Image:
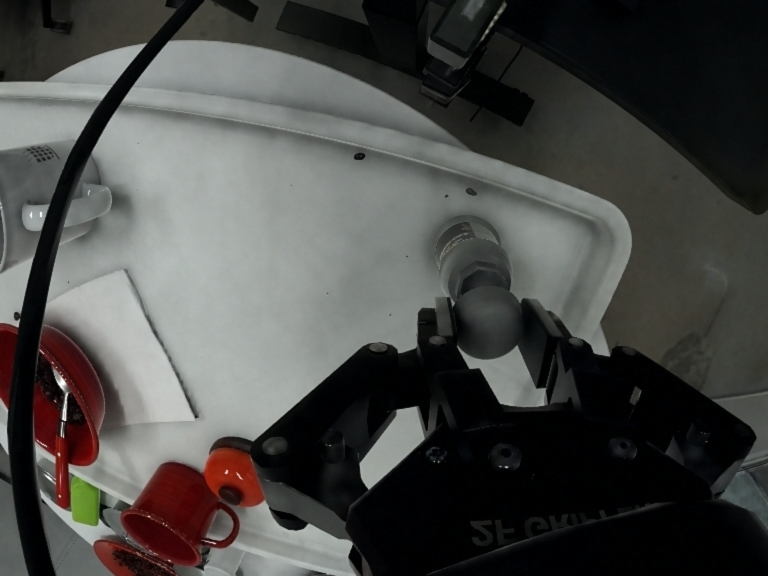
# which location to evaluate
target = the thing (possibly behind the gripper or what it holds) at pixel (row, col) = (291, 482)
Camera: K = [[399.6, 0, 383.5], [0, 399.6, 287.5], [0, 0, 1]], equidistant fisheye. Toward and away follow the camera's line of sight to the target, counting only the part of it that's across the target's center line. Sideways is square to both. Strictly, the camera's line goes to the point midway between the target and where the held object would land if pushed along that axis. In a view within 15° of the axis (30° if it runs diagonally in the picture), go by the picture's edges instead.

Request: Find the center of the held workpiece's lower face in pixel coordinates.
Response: x=486, y=318
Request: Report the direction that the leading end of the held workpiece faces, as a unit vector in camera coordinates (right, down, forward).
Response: [0.07, -0.48, 0.88]
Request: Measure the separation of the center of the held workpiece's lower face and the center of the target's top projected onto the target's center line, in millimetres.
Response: 21.6
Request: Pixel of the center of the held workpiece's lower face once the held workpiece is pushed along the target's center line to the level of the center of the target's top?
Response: x=478, y=297
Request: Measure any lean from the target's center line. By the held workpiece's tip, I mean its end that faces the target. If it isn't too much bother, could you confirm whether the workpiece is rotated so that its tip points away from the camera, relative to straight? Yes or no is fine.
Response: No
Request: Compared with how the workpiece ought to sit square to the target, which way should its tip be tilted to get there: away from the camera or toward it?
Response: Away from the camera
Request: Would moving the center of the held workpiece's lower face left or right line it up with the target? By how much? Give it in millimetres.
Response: 2.7 mm right
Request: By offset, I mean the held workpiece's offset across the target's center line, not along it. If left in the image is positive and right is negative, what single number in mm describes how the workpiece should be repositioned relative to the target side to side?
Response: -2.7 mm
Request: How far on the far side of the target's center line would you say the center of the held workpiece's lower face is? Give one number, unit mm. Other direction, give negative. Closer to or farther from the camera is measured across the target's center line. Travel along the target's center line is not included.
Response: 2.5
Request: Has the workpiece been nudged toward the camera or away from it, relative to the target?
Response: Away from it
